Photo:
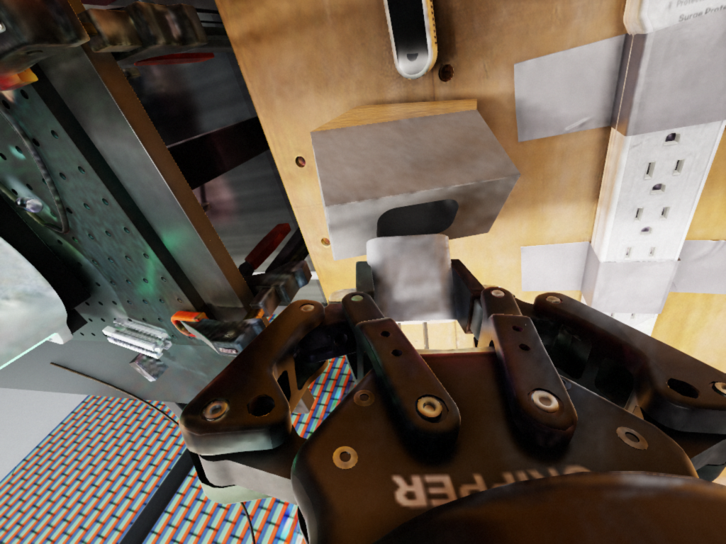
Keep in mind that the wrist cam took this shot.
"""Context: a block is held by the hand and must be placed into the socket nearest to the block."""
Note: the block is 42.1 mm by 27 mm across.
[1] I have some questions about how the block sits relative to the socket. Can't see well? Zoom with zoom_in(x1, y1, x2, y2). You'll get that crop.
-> zoom_in(300, 160, 510, 370)
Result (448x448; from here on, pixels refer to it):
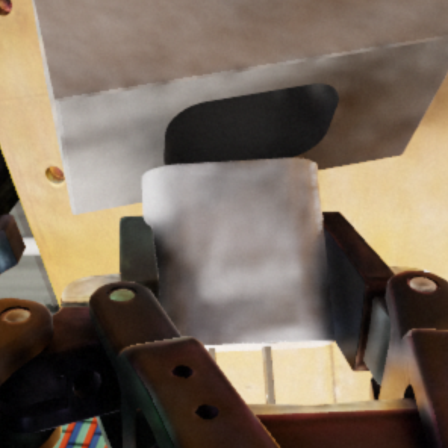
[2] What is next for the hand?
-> Swing the block's back end 15 degrees right and 14 degrees toward the camera, pivoting on its leading end. Turn it 6 degrees clockwise, as seen from its back end. Move the block 9.0 mm right and 4.2 mm toward the camera. Then push it straight in.
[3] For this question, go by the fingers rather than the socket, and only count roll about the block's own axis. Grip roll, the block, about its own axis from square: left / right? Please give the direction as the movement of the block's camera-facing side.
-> left
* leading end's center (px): [227, 179]
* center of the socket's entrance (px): [249, 132]
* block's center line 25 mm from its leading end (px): [234, 278]
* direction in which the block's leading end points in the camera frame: [-0.03, -0.97, 0.22]
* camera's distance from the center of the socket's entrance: 16.7 cm
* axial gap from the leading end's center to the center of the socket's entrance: 7.7 mm
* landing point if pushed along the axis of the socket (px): [218, 154]
